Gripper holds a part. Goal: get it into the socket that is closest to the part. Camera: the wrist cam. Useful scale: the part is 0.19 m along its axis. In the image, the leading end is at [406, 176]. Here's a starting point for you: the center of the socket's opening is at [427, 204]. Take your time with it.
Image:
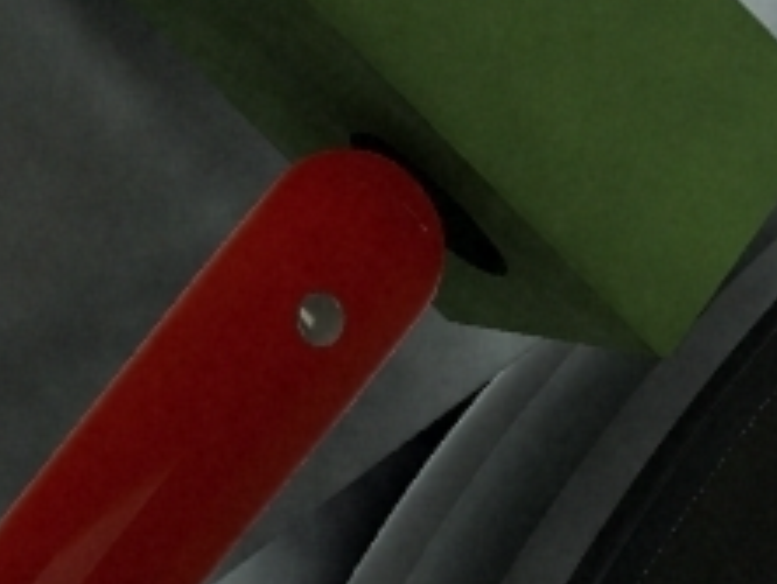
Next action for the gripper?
Shift the part 3.0 mm to the right and 3.9 mm away from the viewer. Then guide it straight in.
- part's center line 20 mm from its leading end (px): [269, 344]
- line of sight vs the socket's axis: 74°

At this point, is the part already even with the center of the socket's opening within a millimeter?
yes
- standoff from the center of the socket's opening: 0.4 mm
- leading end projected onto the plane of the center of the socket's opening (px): [409, 173]
